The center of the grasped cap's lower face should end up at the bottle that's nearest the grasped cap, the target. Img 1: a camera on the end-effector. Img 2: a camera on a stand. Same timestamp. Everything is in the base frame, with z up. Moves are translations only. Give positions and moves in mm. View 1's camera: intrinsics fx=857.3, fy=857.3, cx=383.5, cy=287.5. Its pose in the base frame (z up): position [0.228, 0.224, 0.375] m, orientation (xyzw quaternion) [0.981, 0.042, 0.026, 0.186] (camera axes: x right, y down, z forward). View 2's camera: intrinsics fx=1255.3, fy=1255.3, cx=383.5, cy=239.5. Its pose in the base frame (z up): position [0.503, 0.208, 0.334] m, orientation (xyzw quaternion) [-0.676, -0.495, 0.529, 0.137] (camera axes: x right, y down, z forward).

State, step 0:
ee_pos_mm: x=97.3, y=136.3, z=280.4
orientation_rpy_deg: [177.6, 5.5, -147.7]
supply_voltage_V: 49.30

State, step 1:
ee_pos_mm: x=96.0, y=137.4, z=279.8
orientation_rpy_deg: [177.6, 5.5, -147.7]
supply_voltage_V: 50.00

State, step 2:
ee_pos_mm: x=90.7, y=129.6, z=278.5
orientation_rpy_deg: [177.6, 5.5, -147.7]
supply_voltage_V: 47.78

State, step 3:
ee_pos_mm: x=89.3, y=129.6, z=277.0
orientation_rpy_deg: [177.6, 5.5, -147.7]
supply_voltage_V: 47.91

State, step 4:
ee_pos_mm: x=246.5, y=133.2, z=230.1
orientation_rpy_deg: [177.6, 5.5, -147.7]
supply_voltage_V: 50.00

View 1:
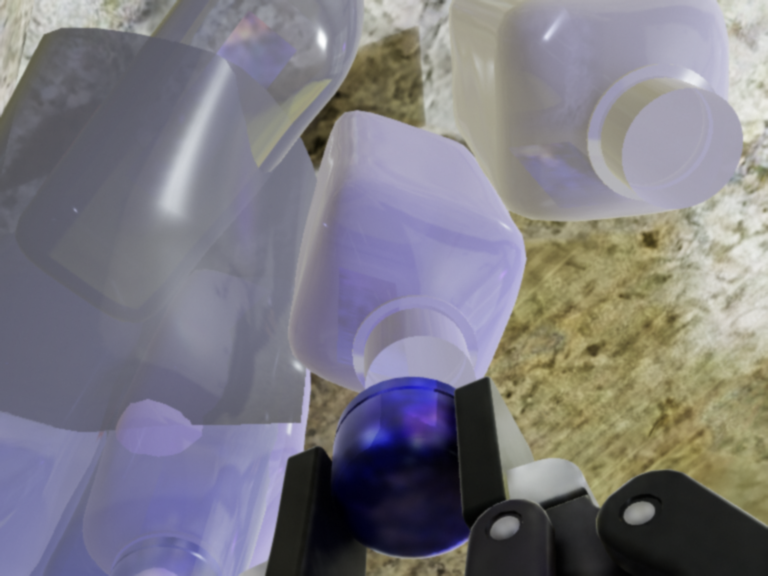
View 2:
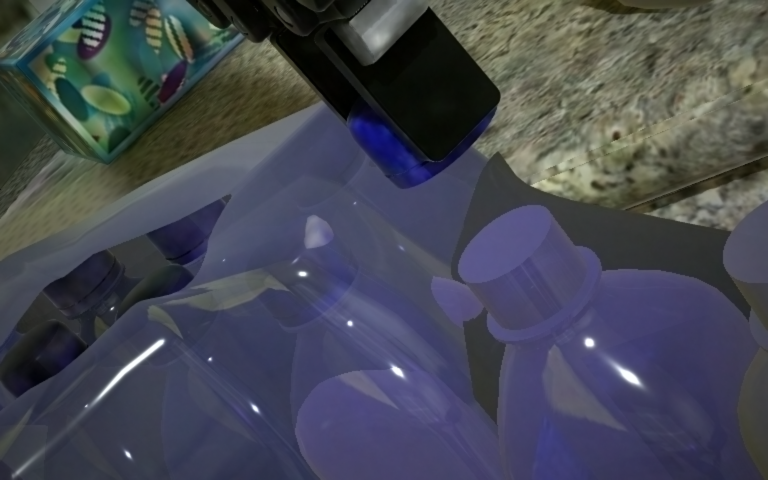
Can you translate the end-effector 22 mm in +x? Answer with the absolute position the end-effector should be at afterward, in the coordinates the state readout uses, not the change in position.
x=268.5, y=133.2, z=230.1
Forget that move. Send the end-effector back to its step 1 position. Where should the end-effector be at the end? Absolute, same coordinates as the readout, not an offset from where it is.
x=96.0, y=137.4, z=279.8
